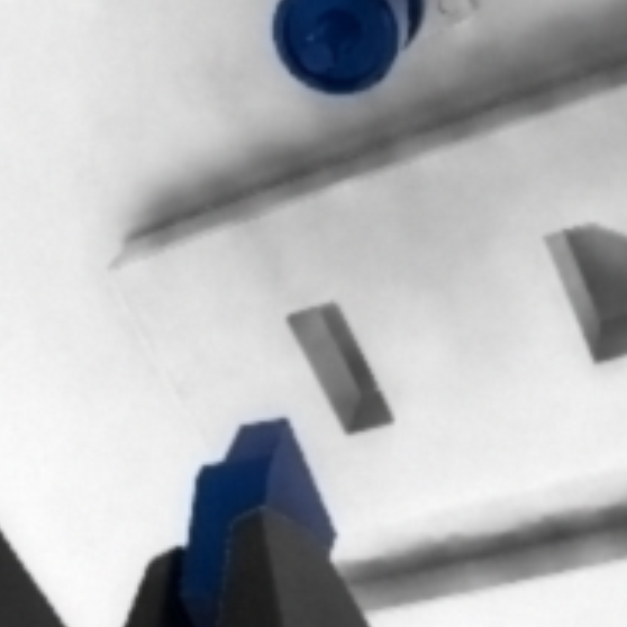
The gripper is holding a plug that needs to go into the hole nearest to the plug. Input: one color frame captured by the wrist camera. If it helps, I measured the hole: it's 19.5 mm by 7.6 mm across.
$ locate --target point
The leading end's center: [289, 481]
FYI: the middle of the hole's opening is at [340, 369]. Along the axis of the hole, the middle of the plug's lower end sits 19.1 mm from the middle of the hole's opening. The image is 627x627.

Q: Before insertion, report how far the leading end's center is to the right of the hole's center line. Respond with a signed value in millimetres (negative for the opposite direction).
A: -0.4
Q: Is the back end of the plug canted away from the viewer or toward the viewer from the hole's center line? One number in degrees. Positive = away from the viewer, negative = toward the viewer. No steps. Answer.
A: 0
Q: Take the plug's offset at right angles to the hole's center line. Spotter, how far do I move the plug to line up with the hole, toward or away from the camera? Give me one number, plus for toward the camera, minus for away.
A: +5.3 mm
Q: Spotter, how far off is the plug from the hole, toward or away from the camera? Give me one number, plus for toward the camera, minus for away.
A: -5.3 mm
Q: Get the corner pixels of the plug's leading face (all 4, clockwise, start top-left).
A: [239, 425], [287, 417], [337, 535], [290, 541]
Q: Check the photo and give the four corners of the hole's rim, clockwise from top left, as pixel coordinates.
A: [284, 316], [335, 300], [395, 422], [345, 435]
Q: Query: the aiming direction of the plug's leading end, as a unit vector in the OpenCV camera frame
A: [0.26, -0.54, 0.80]
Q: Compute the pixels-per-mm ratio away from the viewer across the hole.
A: 6.2
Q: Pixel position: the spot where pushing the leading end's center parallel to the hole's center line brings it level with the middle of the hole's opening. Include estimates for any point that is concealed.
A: [325, 398]
